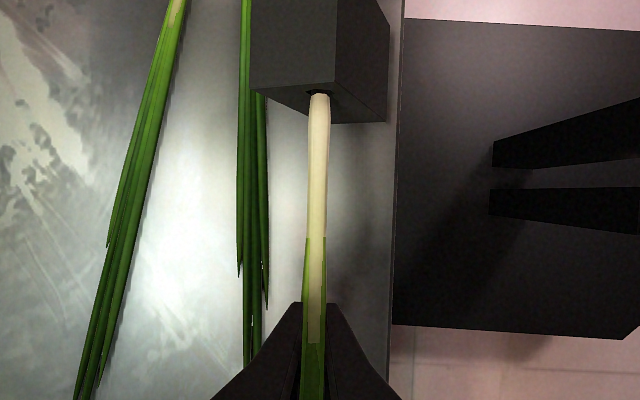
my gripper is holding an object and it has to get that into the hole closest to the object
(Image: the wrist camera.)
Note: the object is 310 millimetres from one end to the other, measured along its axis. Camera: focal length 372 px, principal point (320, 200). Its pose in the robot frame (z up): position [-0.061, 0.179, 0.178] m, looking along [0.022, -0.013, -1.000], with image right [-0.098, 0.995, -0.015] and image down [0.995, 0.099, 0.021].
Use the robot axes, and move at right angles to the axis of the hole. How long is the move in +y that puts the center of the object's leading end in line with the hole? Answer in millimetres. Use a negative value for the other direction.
0
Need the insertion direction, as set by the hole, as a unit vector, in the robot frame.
[-1.00, -0.06, 0.00]
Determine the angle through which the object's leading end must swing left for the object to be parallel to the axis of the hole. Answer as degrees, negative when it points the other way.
0
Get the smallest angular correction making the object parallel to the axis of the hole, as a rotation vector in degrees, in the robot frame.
[-1, 11, -1]
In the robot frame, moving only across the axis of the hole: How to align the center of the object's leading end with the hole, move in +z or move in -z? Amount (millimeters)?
0 mm
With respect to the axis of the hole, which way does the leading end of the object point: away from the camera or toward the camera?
Away
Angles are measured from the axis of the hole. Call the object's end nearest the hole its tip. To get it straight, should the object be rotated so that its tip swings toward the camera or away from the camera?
Toward the camera
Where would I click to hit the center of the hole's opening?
(320, 92)
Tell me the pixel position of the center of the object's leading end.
(320, 93)
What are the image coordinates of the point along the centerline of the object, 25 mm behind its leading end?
(318, 168)
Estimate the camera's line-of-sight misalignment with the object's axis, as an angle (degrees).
64
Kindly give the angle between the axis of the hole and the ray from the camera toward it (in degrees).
75
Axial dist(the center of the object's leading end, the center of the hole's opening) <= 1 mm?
Yes
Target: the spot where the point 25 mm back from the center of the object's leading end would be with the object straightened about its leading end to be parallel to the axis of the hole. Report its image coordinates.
(317, 170)
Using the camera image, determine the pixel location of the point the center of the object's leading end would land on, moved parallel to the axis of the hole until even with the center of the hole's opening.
(320, 92)
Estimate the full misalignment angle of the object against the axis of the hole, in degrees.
11
